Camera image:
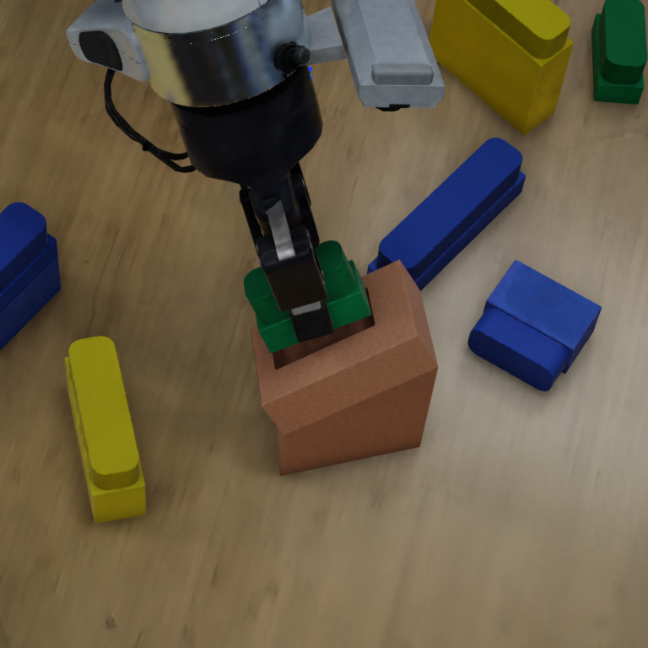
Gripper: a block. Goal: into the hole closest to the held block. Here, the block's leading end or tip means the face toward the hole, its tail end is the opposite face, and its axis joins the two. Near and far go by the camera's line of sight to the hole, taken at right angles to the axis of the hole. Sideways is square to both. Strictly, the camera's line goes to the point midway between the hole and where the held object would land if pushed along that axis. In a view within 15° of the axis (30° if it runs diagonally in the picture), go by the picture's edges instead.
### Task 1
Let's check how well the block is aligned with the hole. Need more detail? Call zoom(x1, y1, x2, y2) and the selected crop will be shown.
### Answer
zoom(210, 240, 420, 450)
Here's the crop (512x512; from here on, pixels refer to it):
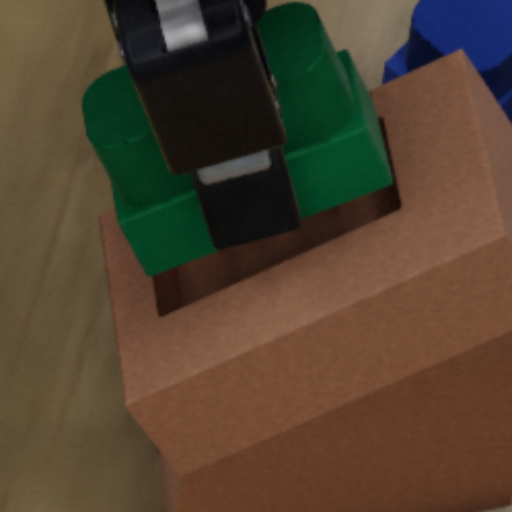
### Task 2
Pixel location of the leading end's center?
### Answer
(261, 190)
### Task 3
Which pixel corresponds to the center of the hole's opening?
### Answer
(271, 216)
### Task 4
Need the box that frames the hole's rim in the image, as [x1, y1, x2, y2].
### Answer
[144, 115, 402, 318]
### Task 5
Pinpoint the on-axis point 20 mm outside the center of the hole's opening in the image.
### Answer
(233, 164)
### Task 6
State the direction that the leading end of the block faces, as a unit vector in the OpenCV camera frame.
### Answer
[0.35, 0.69, 0.63]
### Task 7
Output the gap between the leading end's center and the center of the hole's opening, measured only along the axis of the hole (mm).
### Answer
8.7
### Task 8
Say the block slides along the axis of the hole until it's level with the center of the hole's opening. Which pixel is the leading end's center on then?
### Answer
(277, 212)
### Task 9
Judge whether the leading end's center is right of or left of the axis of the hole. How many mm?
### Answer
1.8 mm right
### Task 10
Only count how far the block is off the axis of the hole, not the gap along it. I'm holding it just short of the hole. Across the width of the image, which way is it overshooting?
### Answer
To the right.
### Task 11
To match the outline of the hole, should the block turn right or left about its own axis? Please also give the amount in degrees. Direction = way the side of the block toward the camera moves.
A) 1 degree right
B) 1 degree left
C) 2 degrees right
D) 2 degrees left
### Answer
D
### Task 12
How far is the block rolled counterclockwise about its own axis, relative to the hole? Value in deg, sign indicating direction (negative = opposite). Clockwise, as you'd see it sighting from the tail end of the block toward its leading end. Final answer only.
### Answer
+2
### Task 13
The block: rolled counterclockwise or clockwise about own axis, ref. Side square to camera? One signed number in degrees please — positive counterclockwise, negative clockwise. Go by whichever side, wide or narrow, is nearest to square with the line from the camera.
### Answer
-10
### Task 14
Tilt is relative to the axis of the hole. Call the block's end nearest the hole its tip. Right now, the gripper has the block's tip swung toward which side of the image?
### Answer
Left
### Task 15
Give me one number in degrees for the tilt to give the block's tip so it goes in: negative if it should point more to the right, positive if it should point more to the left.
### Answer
-7°
